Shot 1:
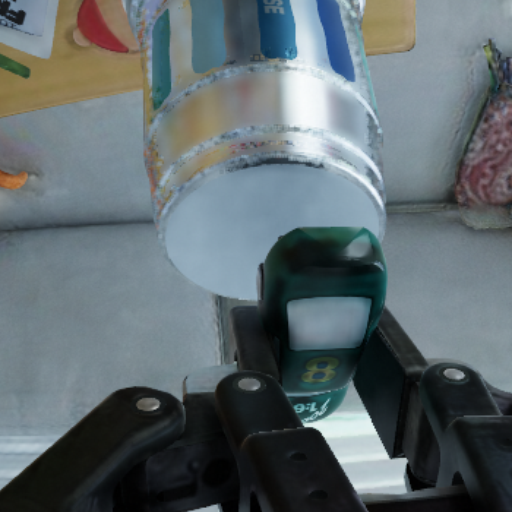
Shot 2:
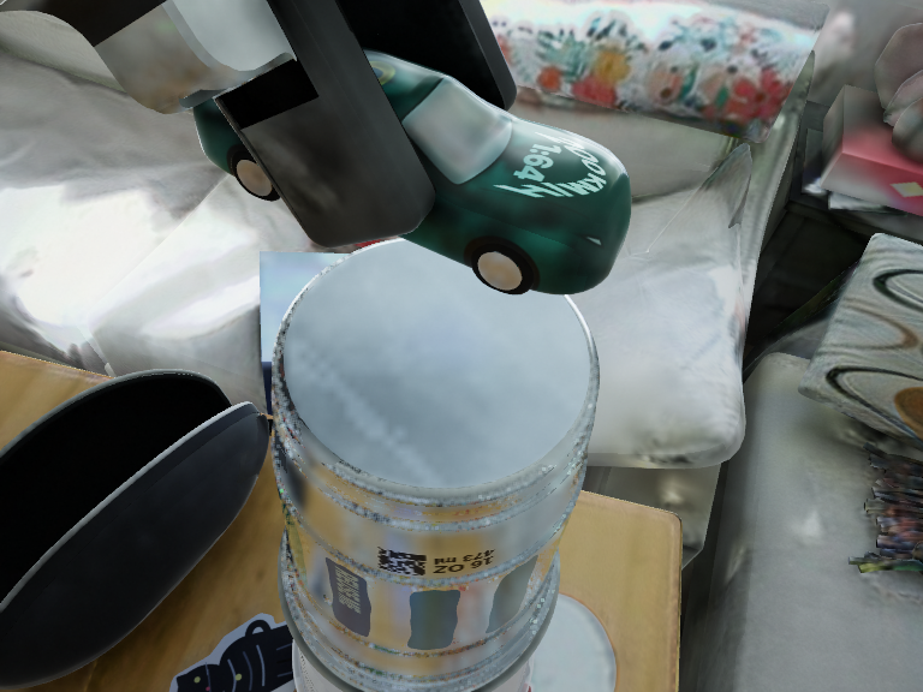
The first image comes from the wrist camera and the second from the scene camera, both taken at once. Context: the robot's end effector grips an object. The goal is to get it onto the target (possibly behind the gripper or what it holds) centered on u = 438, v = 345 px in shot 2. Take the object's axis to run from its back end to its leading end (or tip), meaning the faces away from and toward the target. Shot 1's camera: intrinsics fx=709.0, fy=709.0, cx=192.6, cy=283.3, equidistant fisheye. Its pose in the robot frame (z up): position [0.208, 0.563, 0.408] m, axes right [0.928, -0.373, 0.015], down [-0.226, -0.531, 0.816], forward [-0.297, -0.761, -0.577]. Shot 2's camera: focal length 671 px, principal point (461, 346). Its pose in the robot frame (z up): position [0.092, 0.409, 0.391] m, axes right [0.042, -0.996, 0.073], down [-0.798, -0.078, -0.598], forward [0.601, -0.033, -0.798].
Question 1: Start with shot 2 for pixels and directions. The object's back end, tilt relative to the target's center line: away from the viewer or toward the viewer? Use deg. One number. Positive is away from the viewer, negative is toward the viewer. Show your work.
If it were straight, the object would be seen about 49° from end-on
It's seen about 51° from end-on
Its back end leans 51 - 49 = 2° away from the viewer, so its leading end points toward the viewer
Answer: 2
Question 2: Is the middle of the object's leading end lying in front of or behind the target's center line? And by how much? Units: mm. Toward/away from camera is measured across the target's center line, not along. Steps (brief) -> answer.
Shot 2: leading end at (408, 193), target at (438, 345)
Shot 1: leading end at (303, 318), target at (273, 239)
Let g be the gap along the axis, d the offset away from shot 2's camera, and s the offset to the right in shot 2
s ≈ -6.7 mm
In shot 2 it looks 25.2 mm out along the axis: 0.6 g + 0.8 d + 0.03 s = 25.2
In shot 1 it looks 20.2 mm out along the axis: 0.78 g - 0.16 d + 0.6 s = 20.2
Solving: g = 32.6 mm, d = 7.3 mm
Answer: behind, 7.3 mm
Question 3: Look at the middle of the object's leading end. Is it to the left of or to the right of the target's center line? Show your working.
Leading end at (408, 193), target at (438, 345)
Gap along the axis ≈ 32.4 mm
Pushed straight on, it lands at (407, 315)
Its miss has a component of 32.8 px to the left
Scale that way ≈ 4.91 px/mm
Offset = 32.8 / 4.91 = 6.7 mm
Answer: left
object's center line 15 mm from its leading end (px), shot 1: (311, 371)
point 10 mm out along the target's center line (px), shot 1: (276, 268)
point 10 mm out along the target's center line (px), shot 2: (441, 314)
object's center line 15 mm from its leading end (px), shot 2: (409, 113)
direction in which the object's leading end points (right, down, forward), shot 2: [-0.06, 0.62, 0.78]
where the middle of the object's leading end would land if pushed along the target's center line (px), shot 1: (291, 218)
